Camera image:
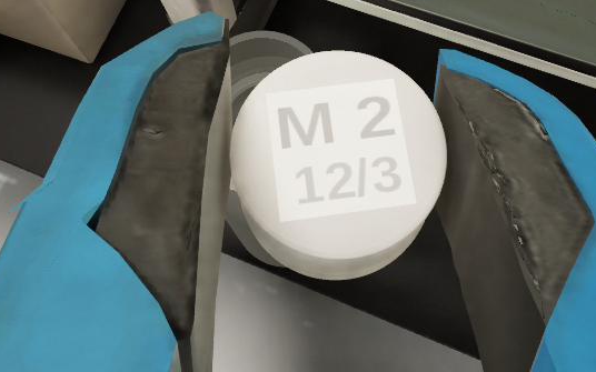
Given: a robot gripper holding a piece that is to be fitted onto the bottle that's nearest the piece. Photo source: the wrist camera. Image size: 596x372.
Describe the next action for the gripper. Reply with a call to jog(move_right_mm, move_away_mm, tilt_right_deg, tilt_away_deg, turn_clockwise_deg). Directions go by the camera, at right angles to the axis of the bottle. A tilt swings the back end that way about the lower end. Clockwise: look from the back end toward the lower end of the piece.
jog(-15.2, 31.9, 0, 1, 0)
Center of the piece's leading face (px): (335, 182)
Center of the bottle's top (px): (260, 90)
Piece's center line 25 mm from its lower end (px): (338, 150)
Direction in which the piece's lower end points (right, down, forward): [-0.04, 0.35, 0.94]
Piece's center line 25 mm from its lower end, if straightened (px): (338, 149)
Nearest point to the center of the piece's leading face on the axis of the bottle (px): (253, 58)
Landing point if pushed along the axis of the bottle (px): (333, 202)
